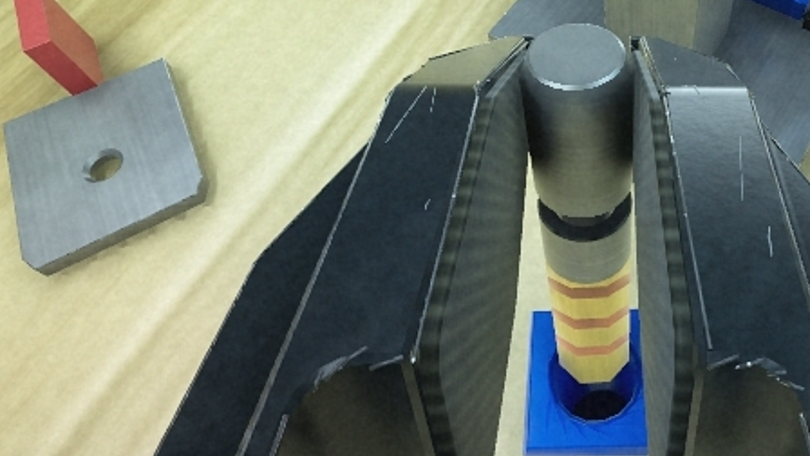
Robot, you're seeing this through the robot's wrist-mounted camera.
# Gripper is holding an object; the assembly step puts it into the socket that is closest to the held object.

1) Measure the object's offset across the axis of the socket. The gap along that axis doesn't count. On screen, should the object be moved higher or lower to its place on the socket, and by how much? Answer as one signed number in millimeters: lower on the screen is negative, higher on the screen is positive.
-3.1 mm

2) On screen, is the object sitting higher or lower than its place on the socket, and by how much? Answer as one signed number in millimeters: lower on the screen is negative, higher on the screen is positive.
+3.1 mm

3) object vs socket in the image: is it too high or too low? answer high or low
high

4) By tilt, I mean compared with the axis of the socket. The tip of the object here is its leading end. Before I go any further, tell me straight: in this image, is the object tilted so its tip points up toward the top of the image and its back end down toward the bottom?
No

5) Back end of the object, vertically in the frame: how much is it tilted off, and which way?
10°, up
